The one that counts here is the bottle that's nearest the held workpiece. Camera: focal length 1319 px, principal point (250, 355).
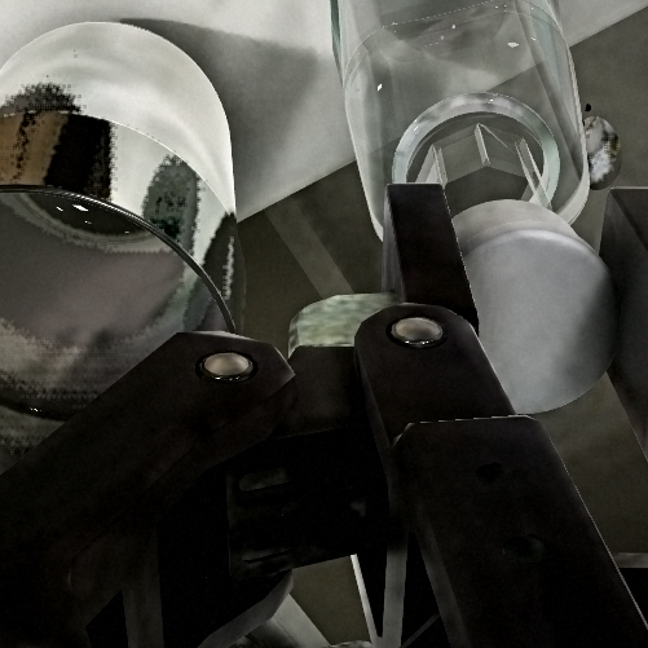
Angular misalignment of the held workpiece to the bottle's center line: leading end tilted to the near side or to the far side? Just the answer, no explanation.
Far side

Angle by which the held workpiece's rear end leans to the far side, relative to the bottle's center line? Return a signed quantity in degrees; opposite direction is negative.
-14

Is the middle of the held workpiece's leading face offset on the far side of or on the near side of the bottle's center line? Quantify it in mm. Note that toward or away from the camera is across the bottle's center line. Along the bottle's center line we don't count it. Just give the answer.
Far side, 4.8 mm

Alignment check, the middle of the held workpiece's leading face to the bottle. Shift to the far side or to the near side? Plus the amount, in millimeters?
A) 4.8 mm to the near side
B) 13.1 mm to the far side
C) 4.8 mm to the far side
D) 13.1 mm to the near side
A

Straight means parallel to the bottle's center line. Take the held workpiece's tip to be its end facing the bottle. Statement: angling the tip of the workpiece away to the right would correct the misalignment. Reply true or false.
true

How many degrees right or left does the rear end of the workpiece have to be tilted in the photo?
6° left.

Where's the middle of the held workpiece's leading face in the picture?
(502, 283)

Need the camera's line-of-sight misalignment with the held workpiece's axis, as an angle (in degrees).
19 degrees

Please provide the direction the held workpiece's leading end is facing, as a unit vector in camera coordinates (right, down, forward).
[0.01, -0.33, 0.95]

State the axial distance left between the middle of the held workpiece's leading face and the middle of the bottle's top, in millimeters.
10.6 mm

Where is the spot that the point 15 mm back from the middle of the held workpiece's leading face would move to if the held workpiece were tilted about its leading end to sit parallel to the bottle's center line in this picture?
(517, 345)

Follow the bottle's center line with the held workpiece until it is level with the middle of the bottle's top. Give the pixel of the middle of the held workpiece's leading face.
(492, 245)

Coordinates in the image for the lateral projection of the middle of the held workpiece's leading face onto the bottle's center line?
(495, 253)
